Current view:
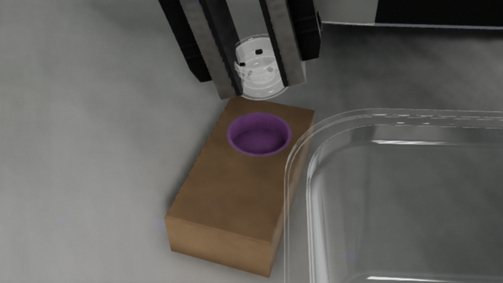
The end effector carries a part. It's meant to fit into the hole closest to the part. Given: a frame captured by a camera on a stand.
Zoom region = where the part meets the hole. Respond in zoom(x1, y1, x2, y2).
zoom(170, 20, 390, 240)
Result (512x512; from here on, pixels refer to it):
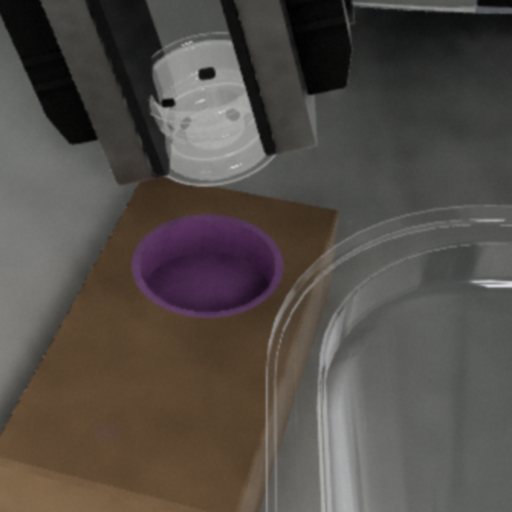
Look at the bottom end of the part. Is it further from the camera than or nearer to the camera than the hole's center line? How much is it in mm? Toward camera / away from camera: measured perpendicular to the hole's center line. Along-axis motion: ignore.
3.5 mm nearer
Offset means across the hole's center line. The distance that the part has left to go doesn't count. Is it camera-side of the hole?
Yes.
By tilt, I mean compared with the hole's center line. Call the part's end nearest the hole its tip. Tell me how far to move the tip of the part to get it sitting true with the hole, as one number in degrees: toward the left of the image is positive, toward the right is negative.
11°
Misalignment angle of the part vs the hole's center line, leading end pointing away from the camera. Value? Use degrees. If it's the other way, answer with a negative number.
3
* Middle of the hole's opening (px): (207, 263)
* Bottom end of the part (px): (218, 142)
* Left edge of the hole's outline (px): (139, 262)
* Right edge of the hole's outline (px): (275, 264)
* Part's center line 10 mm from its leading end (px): (205, 84)
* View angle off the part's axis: 51°
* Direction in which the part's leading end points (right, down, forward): [0.20, 0.67, 0.71]
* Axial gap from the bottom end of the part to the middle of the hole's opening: 25.9 mm
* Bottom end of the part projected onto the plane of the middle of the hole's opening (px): (216, 279)
